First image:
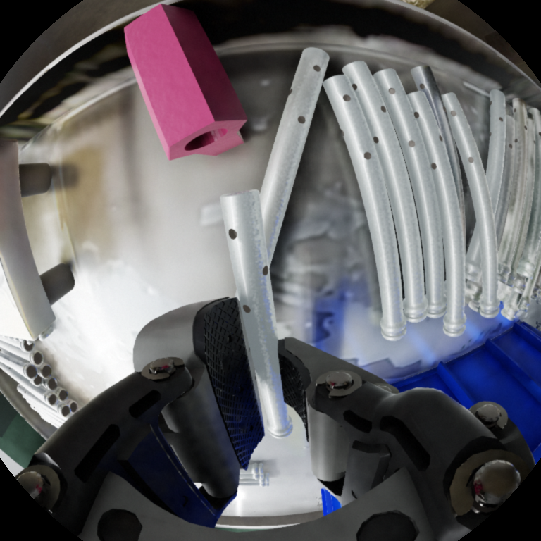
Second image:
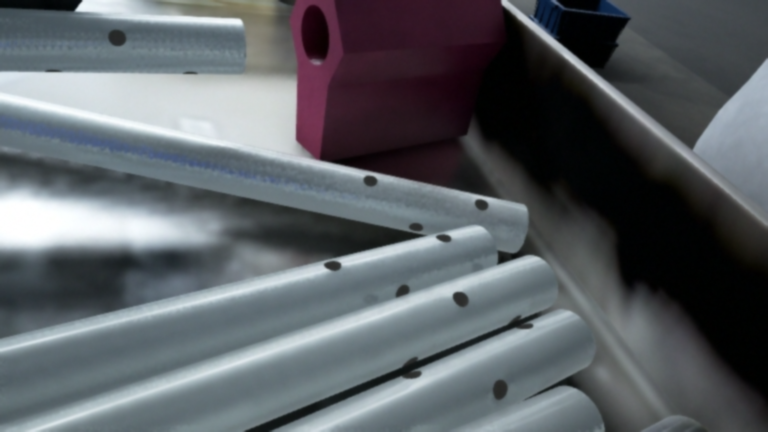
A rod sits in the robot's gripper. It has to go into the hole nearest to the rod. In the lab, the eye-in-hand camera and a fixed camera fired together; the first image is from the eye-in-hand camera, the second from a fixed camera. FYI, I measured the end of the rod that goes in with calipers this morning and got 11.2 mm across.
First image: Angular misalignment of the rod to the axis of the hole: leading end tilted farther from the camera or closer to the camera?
closer
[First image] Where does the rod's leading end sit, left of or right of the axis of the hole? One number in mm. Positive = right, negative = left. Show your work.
Leading end at [239, 192], hole at [206, 139]
Gap along the axis ≈ 18.1 mm
Pushed straight in, it lands at [214, 136]
Its miss has a component of 9.1 px right
Scale that way ≈ 3.59 px/mm
Offset = 9.1 / 3.59 = 2.5 mm
Answer: 2.5
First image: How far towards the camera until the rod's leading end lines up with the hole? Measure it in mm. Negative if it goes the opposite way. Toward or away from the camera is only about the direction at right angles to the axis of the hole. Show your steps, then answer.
The first image: leading end at [239, 192], hole at [206, 139]
The second image: leading end at [243, 47], hole at [314, 35]
Let g be the gap along the axis, d the offset away from the first image's camera, and s the offset to the right in the first image
s ≈ 2.5 mm
In the first image it looks 17.5 mm out along the axis: 0.96 g + 0.27 d - 0.01 s = 17.5
In the second image it looks 1.5 mm across the axis (down is positive): 0.85 d + 0.52 s = 1.5
Solving: g = 18.2 mm, d = 0.2 mm
Answer: 0.2
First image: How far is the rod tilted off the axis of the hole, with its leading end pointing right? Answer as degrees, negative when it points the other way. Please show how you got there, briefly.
Leading end at [239, 192]
50 mm back along its center line: [262, 334]
If it were straight, that would be at [298, 328]
The difference has a component of 36.2 px left
At about 2.76 px/mm, that's 36.2 / 2.76 = 13.1 mm
Its tail end leans asin(13.1 / 50) = 15° that way, so its leading end points right
Answer: 15
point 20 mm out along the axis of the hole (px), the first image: [233, 201]
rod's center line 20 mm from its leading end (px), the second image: [139, 44]
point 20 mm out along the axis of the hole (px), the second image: [229, 40]
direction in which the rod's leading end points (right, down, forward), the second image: [0.94, -0.07, 0.34]
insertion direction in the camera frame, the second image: [0.82, -0.21, 0.53]
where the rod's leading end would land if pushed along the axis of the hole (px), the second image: [319, 42]
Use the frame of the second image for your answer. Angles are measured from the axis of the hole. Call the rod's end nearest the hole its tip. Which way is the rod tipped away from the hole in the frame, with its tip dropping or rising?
dropping
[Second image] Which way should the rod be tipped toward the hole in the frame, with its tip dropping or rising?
rising
